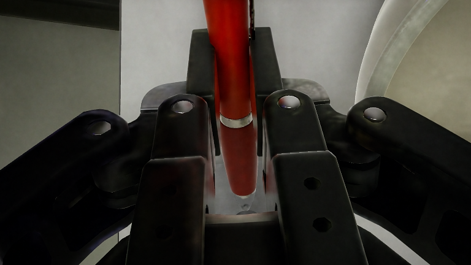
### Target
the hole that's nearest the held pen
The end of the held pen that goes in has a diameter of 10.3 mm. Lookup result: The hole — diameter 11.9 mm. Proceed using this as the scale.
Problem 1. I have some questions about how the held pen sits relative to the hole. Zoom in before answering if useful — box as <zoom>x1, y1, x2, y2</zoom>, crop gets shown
<zoom>170, 115, 320, 265</zoom>
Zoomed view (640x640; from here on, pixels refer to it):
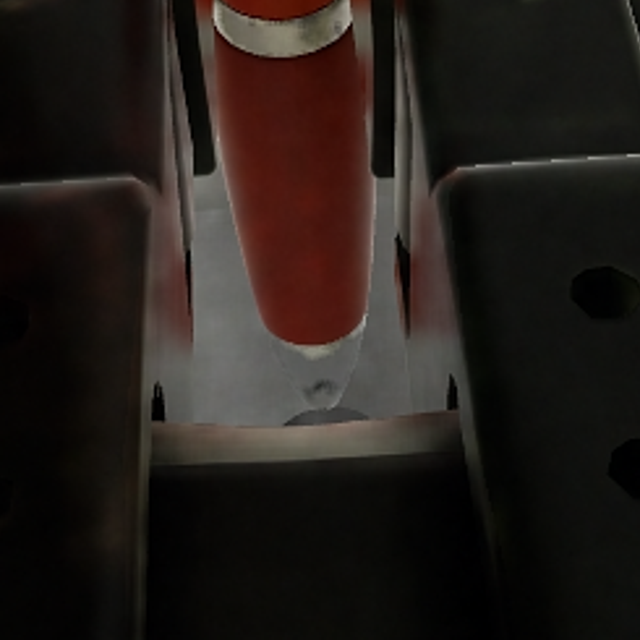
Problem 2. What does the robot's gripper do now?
Tilt the held pen's rear end 5 deg away from the viewer, pivoting on its leading end. Then slide it straight in.
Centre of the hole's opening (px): (328, 452)
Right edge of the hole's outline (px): (387, 445)
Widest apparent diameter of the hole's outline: 120 px
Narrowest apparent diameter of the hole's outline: 93 px
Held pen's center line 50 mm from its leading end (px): (285, 23)
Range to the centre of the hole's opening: 20.1 cm
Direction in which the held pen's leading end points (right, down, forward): [0.07, 0.72, 0.69]
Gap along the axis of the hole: 7.5 mm
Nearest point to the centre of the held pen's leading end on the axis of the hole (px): (322, 402)
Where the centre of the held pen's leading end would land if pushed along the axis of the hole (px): (328, 449)
